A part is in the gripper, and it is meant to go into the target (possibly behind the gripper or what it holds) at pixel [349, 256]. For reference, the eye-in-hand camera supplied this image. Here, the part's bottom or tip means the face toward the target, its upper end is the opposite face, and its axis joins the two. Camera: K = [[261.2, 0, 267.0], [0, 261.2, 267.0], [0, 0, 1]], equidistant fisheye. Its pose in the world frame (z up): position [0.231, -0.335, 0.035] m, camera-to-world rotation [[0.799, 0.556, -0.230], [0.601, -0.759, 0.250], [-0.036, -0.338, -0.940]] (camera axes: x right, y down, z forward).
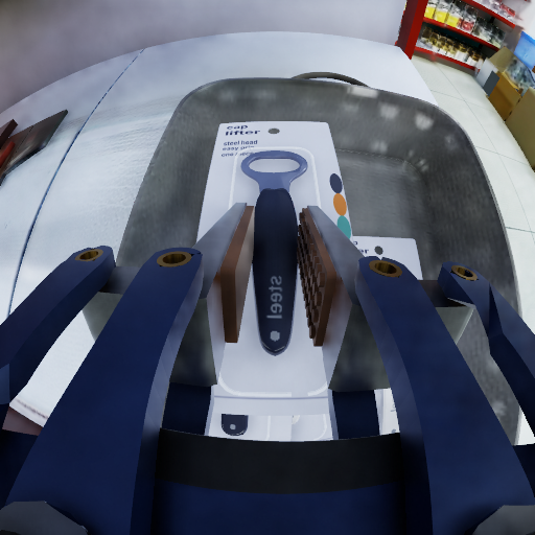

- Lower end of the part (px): (274, 223)
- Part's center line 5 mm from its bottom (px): (274, 216)
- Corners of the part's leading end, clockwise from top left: (220, 124), (327, 123), (367, 409), (181, 409)
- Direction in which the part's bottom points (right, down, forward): [0.03, 0.41, 0.91]
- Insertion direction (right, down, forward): [0.04, 0.34, 0.94]
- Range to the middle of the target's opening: 12.5 cm
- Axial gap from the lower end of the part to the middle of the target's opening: 7.6 mm
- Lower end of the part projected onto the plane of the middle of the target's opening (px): (274, 231)
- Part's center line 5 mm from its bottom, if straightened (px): (274, 217)

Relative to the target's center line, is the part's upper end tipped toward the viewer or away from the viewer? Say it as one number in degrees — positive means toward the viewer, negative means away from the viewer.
-4

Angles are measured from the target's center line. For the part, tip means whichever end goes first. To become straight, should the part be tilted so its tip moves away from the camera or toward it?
It should be tilted so its tip moves away from the camera.

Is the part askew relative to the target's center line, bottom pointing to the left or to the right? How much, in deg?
1 deg right

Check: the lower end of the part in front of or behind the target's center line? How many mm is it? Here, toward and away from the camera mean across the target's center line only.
1.7 mm behind

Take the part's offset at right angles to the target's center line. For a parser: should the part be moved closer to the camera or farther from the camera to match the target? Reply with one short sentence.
It should be moved closer to the camera.

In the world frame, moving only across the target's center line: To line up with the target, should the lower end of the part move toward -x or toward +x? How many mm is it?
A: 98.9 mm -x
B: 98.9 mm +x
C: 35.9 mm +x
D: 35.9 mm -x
C

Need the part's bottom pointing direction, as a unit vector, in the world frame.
[0.04, -0.07, -1.00]

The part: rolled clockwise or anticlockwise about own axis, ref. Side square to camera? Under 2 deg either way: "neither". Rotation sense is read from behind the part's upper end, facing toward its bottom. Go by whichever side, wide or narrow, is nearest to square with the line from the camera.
neither

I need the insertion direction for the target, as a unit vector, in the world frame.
[0.00, 0.00, -1.00]

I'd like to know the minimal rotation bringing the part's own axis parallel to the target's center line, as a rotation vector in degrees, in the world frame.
[4, 3, 0]

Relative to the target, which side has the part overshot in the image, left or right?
Left
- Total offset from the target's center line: 37.4 mm
